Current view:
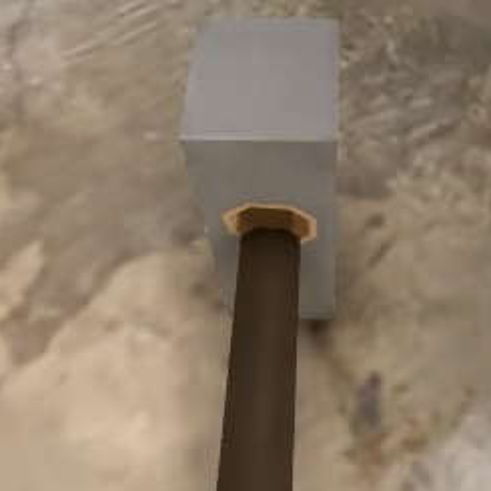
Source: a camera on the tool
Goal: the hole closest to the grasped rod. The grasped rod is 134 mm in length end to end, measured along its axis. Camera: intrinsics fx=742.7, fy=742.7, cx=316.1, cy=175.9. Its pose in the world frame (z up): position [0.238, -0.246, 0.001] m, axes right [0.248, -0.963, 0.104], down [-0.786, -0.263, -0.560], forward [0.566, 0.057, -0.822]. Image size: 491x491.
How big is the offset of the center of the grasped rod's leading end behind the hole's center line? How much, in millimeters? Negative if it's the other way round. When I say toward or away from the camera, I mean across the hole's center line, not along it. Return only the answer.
5
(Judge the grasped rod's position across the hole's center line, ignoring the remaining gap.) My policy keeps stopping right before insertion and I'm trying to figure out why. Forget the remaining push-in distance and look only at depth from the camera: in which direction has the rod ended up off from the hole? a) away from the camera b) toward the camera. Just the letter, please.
a
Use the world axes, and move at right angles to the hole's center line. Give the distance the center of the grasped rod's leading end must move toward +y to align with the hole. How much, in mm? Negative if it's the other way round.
0
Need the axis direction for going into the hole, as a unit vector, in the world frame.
[0.97, 0.22, 0.00]
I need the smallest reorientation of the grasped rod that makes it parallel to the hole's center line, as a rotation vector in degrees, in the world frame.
[1, -4, 0]
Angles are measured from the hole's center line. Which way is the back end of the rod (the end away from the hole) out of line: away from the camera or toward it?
Toward it
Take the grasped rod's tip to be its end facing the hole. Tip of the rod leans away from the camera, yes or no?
Yes
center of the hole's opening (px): (270, 226)
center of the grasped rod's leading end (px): (271, 241)
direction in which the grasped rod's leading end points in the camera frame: [0.02, -0.78, 0.62]
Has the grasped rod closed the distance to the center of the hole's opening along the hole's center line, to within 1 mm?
yes
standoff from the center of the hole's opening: 0 mm
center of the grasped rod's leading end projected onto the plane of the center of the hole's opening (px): (271, 239)
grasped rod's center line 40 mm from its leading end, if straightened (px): (255, 462)
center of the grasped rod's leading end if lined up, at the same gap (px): (270, 228)
